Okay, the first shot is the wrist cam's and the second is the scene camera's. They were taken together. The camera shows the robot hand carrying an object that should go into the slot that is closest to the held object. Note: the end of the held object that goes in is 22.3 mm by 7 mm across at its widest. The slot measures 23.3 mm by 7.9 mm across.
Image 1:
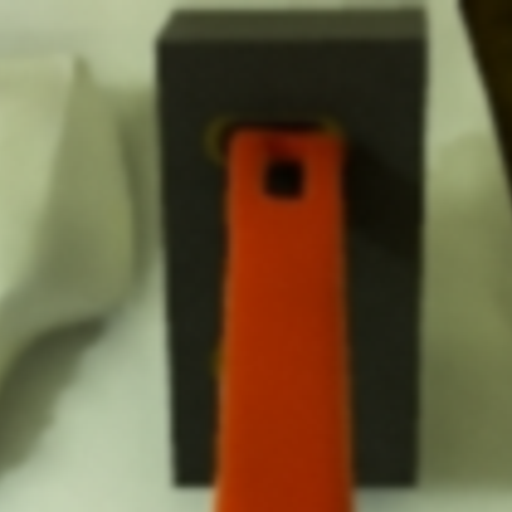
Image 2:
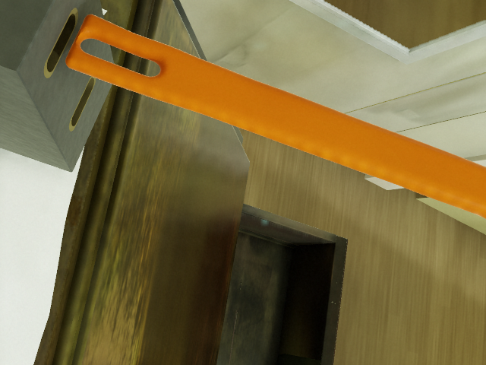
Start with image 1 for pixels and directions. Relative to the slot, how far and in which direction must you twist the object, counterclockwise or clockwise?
Twist it 4° counterclockwise.

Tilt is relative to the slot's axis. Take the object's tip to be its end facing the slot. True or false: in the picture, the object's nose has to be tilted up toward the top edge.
False

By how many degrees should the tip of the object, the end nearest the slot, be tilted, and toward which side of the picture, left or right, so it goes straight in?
3° to the right

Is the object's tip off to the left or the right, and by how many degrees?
The left, 3°

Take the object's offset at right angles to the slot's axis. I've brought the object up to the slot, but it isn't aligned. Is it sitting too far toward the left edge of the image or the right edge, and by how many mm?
The right edge, 2.7 mm

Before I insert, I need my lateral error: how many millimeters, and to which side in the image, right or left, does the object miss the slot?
2.7 mm, right

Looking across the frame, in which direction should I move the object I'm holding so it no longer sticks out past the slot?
To the left.
